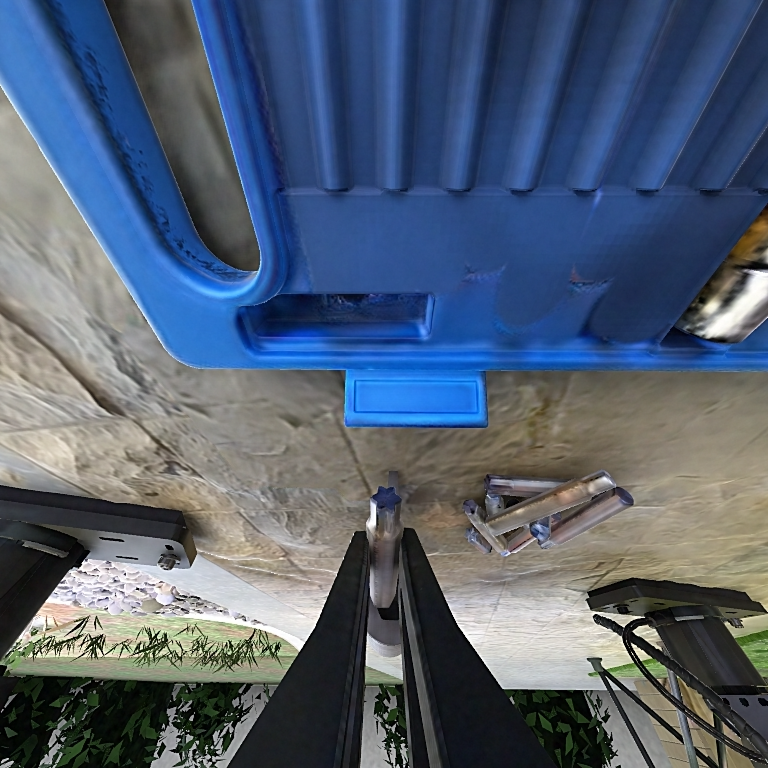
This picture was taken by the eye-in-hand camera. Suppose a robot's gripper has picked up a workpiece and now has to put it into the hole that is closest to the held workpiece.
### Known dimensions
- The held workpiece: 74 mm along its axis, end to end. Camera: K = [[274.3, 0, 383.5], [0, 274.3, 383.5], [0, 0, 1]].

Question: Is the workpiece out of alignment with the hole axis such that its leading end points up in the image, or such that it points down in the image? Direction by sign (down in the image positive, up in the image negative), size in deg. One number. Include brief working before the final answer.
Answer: Leading end at (382, 594)
50 mm back along its center line: (384, 540)
If it were straight, that would be at (381, 552)
The difference has a component of 11.7 px up in the image
At about 3.59 px/mm, that's 11.7 / 3.59 = 3.3 mm
Its tail end leans asin(3.3 / 50) = 4° that way, so its leading end points down in the image
So: +4

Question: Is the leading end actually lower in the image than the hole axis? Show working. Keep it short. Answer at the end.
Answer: Leading end at (382, 594), hole at (390, 601)
Gap along the axis ≈ 1.3 mm
Pushed straight in, it lands at (382, 594)
Its miss has a component of 6.1 px up in the image
Scale that way ≈ 2.95 px/mm
Offset = 6.1 / 2.95 = 2.1 mm
So: No

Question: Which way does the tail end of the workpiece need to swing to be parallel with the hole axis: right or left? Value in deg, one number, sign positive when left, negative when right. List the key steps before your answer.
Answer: Leading end at (382, 594)
50 mm back along its center line: (384, 540)
If it were straight, that would be at (381, 552)
The difference has a component of 2.9 px right
At about 3.26 px/mm, that's 2.9 / 3.26 = 0.9 mm
Its tail end leans asin(0.9 / 50) = 1° that way, so its leading end points left
So: +1
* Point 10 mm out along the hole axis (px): (390, 595)
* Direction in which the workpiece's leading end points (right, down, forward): [-0.02, 0.80, 0.60]
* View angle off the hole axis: 11°
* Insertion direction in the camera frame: [0.00, 0.76, 0.65]
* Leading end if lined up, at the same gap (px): (390, 600)
